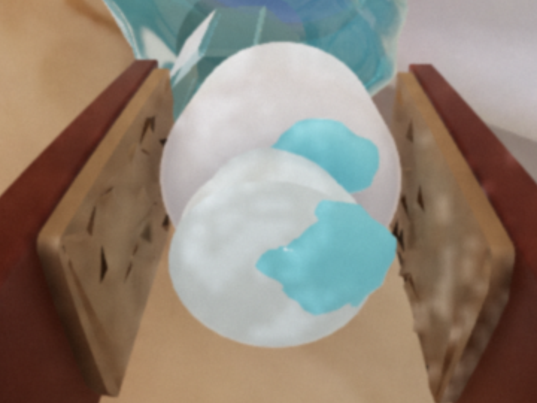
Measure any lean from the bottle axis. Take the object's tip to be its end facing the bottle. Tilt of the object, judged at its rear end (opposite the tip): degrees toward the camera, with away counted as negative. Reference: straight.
16.0°
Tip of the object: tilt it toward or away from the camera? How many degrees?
Toward, 16.0°
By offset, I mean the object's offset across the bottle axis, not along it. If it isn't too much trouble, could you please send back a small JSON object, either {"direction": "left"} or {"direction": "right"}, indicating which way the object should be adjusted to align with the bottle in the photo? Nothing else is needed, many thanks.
{"direction": "left"}
